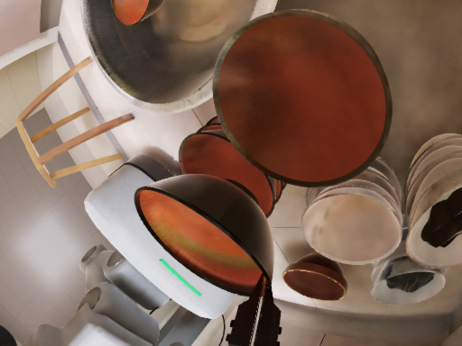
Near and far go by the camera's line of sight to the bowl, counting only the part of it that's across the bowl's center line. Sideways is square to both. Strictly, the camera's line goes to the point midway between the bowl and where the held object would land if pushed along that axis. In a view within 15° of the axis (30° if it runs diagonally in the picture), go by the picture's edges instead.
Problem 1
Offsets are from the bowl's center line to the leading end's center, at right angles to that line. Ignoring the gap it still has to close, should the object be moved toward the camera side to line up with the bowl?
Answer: No
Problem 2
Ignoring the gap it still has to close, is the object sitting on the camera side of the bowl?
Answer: Yes
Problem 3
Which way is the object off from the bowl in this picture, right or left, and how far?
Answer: Right, 21 mm
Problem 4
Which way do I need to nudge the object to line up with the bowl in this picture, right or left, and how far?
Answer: Left, 21 mm
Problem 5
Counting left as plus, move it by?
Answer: 21 mm
